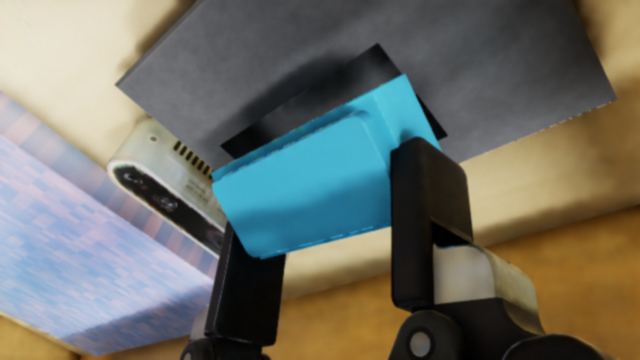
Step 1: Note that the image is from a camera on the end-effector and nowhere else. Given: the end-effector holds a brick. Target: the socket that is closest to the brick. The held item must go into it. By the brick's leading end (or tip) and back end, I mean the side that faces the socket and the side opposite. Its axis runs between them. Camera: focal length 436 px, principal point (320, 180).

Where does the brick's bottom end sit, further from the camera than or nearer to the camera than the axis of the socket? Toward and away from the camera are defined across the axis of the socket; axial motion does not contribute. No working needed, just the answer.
Nearer
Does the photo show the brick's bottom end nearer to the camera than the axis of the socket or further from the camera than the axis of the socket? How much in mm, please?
Nearer, 2.8 mm
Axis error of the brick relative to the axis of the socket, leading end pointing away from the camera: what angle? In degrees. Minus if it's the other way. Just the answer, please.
12
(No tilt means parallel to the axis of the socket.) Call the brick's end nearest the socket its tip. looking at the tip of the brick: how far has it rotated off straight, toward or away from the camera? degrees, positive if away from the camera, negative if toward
+12°
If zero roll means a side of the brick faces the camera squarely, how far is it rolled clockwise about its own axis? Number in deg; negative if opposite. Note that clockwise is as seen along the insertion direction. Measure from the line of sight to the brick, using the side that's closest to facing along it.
12
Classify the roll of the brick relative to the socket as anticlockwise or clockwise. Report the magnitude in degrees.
Clockwise, 1°
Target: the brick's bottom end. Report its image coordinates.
(339, 165)
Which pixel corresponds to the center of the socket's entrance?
(324, 141)
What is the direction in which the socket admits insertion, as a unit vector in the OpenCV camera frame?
[0.20, -0.69, 0.69]
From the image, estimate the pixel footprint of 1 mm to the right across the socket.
3.1
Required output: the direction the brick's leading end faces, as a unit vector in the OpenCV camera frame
[0.53, -0.39, 0.76]
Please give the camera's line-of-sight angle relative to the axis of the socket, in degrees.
41°
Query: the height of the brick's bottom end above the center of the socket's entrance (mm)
12.3 mm
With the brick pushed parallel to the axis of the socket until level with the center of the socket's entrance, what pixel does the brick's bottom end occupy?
(345, 140)
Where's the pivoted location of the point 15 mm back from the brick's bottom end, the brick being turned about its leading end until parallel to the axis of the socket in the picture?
(330, 201)
